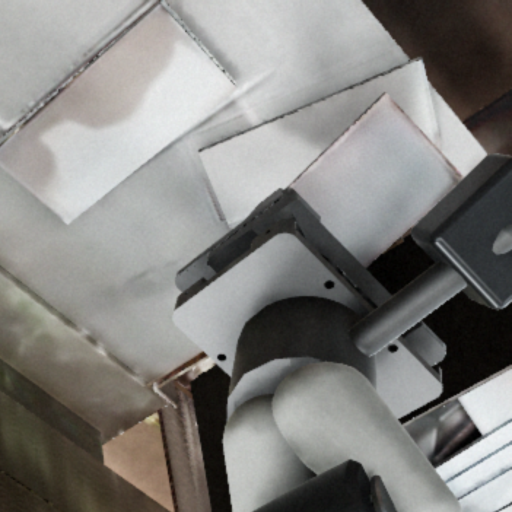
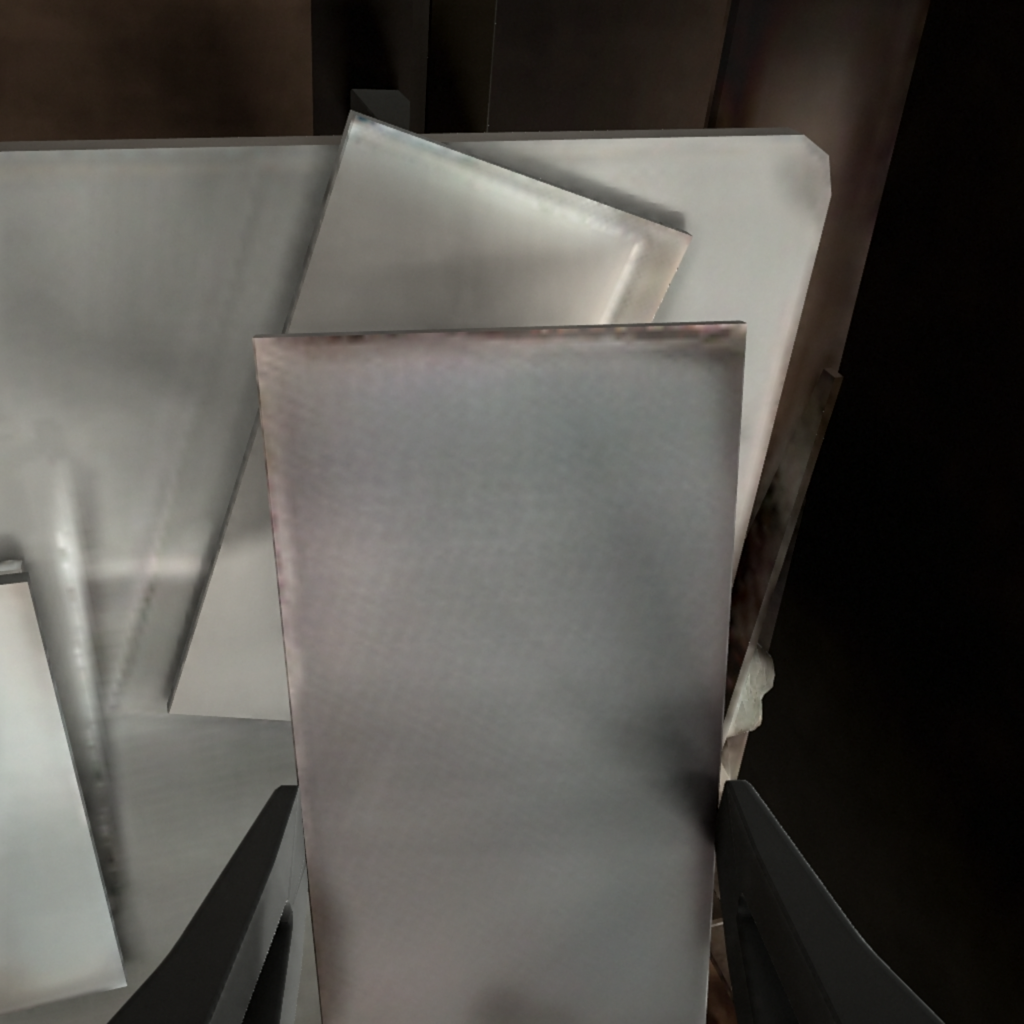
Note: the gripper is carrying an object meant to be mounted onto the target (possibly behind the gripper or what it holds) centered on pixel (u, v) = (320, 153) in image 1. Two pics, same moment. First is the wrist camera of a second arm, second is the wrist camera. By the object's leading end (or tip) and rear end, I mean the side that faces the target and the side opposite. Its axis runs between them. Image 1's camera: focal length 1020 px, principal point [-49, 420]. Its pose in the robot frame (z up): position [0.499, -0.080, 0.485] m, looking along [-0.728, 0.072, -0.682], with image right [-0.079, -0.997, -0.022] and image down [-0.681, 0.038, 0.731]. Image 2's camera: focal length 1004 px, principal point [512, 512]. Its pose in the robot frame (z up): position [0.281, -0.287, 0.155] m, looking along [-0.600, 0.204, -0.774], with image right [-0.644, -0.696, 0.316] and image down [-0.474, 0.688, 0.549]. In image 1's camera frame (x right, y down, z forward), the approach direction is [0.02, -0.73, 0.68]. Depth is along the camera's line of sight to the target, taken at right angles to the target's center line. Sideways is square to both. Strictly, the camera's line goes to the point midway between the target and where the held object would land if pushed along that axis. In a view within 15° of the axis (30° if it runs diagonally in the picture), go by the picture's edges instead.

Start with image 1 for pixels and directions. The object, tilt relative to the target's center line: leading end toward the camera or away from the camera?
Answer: Away
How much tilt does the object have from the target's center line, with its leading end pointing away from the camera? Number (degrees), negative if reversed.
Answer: 18
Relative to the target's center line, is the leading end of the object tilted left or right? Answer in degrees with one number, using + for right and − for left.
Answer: -11
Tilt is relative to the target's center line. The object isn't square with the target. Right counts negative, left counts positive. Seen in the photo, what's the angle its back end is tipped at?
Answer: -11°
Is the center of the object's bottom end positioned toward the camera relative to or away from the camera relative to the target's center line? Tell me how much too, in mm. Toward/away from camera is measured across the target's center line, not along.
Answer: Away, 3.3 mm
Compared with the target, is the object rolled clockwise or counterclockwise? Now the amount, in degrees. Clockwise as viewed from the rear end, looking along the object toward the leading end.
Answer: Counterclockwise, 21°
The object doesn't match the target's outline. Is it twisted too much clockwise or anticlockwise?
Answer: anticlockwise
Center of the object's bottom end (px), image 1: [331, 222]
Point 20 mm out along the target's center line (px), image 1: [329, 174]
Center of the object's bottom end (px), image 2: [510, 728]
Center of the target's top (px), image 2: [415, 488]
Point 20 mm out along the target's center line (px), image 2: [445, 554]
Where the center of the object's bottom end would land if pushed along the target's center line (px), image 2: [420, 524]
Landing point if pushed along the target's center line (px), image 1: [308, 163]
